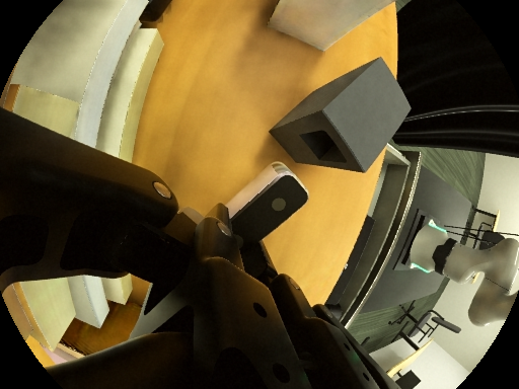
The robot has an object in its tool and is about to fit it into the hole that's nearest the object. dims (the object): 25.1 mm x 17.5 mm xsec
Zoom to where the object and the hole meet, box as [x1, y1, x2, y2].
[210, 100, 390, 280]
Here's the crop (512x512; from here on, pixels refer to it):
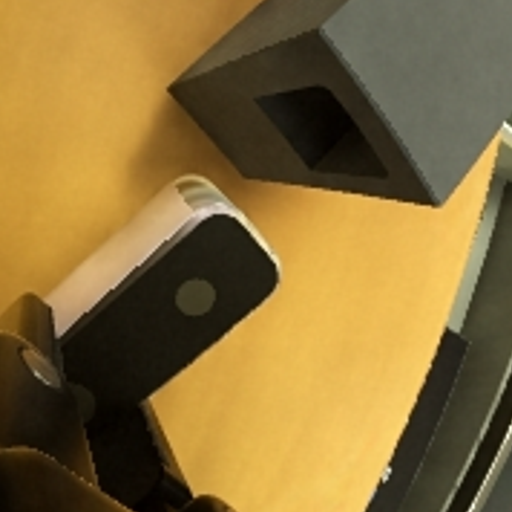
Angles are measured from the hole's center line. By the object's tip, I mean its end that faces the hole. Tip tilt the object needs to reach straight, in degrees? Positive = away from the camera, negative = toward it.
+11°
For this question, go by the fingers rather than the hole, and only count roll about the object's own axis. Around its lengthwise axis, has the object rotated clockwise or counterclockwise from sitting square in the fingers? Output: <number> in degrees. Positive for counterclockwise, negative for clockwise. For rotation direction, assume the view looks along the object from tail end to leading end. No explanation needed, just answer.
0
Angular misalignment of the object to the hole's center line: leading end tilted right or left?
Right
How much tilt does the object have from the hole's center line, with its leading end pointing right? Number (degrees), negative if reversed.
4
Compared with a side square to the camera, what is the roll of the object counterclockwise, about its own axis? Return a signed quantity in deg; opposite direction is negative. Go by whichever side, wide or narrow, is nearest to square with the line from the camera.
-20
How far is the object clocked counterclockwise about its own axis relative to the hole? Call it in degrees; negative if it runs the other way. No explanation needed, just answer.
0
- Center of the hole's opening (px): [317, 134]
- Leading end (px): [241, 214]
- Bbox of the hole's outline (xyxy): [252, 83, 394, 179]
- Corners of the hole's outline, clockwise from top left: [252, 98], [326, 83], [394, 179], [310, 171]
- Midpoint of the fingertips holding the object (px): [48, 375]
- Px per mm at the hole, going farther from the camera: 2.3
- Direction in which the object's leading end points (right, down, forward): [0.73, -0.65, -0.18]
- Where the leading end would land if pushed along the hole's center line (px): [321, 130]
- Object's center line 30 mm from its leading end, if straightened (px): [107, 350]
